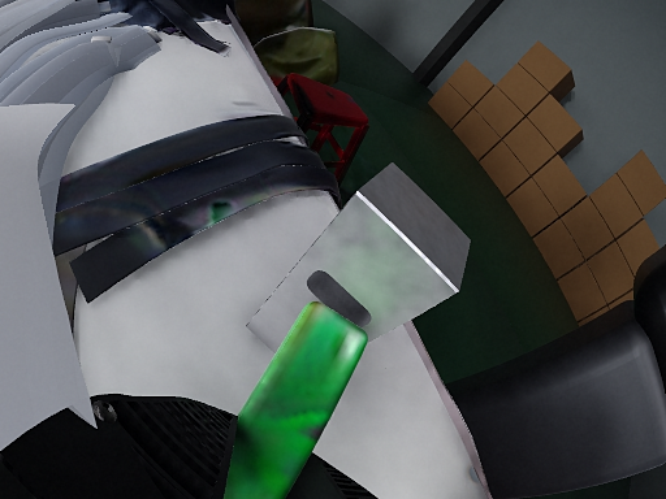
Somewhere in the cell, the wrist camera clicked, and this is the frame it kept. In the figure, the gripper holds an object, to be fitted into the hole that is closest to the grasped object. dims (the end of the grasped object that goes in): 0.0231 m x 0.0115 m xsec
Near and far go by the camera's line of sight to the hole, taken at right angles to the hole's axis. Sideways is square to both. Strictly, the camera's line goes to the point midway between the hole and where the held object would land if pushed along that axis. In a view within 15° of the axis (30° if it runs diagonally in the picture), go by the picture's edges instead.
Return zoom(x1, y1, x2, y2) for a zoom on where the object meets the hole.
zoom(140, 150, 480, 490)
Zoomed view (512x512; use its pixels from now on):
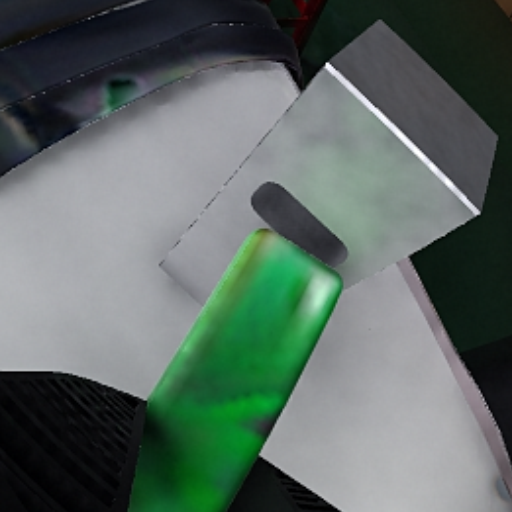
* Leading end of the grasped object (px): (299, 253)
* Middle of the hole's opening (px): (298, 227)
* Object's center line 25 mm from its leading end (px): (242, 354)
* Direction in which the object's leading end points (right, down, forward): [0.45, -0.69, 0.56]
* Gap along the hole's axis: 2 mm
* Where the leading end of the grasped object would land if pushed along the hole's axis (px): (304, 246)
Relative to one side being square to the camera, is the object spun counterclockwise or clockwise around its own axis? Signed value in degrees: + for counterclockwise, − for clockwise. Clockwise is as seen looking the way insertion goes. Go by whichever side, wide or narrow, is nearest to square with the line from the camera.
-9
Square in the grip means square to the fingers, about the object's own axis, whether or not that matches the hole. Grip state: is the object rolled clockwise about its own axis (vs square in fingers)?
No
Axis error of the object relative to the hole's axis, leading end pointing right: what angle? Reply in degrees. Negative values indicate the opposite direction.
-6
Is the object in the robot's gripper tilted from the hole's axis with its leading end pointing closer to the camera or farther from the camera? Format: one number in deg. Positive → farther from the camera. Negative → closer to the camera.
-14
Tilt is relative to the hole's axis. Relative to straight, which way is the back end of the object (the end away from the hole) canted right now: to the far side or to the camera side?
Far side
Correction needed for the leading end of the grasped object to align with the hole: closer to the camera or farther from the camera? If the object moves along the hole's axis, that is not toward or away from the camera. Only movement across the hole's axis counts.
Closer
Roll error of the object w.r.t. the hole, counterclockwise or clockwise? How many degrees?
6° counterclockwise
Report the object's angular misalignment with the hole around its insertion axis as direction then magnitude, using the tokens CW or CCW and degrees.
CCW 6
